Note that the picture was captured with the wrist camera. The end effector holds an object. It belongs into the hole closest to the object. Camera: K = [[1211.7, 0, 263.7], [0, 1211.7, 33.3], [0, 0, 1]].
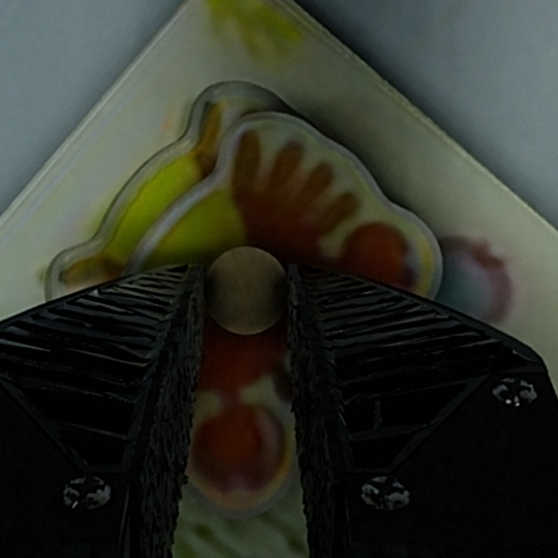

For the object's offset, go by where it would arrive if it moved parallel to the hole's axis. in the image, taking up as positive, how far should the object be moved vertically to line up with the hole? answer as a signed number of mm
+4.7 mm
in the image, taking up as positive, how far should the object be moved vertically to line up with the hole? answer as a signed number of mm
+4.7 mm
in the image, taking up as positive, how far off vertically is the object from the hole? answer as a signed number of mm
-4.7 mm
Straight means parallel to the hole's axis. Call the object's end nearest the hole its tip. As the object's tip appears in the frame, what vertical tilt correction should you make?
Tip tilted up
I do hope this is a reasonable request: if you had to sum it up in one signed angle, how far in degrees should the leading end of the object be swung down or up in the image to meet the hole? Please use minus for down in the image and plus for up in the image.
+13°
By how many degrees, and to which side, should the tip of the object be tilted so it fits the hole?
10° to the right
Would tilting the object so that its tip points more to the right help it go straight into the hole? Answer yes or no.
yes
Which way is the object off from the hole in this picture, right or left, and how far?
Right, 9.9 mm
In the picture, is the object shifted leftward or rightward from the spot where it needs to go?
It's shifted rightward.
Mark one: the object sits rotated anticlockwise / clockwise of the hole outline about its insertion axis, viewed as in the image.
anticlockwise
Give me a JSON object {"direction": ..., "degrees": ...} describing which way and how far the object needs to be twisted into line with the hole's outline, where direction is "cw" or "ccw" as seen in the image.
{"direction": "cw", "degrees": 4}
